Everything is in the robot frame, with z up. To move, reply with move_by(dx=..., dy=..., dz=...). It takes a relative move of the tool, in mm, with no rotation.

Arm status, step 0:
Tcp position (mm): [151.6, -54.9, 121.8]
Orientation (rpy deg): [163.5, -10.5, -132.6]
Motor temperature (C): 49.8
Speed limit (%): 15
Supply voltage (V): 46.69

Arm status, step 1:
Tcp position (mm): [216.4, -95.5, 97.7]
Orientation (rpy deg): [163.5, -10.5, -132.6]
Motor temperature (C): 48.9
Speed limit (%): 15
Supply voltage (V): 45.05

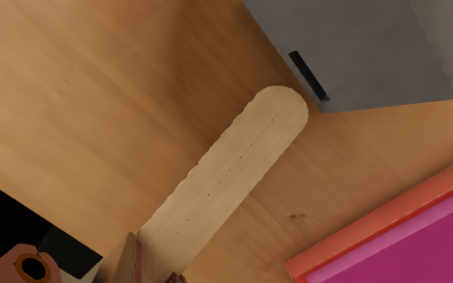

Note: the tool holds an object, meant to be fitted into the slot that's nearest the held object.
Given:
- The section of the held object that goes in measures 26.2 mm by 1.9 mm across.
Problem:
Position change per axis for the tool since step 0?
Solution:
[64.8, -40.6, -24.1]
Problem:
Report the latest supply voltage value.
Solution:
45.05 V
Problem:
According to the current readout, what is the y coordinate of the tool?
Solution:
-95.5
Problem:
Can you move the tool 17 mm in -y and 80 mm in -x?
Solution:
move_by(dx=-80.0, dy=-17.0, dz=0.0)
